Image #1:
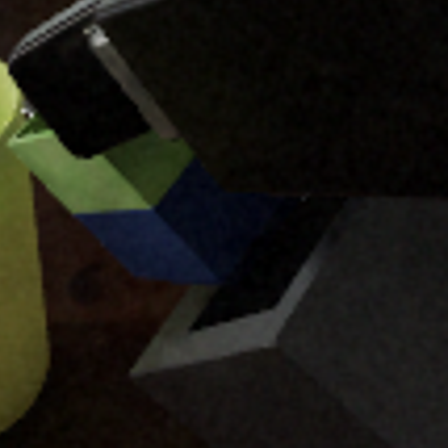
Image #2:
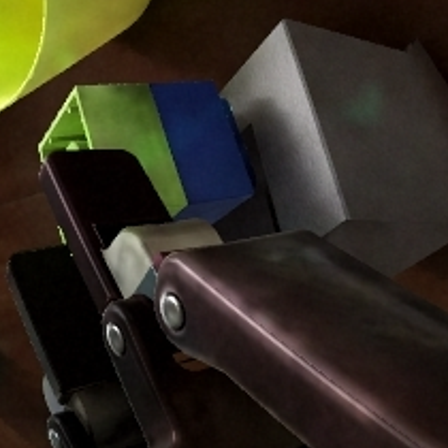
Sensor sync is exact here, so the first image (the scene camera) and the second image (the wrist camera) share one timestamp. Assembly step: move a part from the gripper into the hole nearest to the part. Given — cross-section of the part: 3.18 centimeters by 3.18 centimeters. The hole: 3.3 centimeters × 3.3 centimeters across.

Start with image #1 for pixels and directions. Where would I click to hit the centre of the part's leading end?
(237, 234)
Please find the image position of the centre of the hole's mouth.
(272, 255)
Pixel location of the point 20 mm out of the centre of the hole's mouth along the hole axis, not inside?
(196, 182)
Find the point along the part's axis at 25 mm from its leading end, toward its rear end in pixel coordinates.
(155, 144)
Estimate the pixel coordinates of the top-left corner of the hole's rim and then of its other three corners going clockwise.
(270, 213), (364, 172), (275, 308), (185, 334)
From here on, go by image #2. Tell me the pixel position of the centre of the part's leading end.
(217, 160)
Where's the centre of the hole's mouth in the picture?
(232, 205)
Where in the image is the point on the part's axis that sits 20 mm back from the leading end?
(153, 167)
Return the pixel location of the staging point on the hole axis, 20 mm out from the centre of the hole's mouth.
(167, 201)
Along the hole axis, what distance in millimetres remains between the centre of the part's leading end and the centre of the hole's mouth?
5 mm
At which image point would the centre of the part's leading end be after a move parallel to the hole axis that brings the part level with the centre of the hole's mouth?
(232, 161)
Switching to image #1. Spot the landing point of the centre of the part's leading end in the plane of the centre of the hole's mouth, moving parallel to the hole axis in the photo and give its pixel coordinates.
(253, 250)
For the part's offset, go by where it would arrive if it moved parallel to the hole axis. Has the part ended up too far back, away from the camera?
Yes
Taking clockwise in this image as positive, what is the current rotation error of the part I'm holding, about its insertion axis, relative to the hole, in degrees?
+5°
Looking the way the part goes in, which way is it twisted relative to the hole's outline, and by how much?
Clockwise, 5°
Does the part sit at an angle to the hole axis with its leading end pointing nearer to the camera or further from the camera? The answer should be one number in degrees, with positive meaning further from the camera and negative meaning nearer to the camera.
11
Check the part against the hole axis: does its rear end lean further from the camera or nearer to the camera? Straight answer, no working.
nearer
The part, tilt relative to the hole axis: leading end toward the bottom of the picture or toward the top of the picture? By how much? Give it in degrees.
down, 4°
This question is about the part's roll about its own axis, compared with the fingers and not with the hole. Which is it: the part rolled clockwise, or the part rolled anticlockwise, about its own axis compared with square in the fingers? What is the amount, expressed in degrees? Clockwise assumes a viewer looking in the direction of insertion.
clockwise, 19°
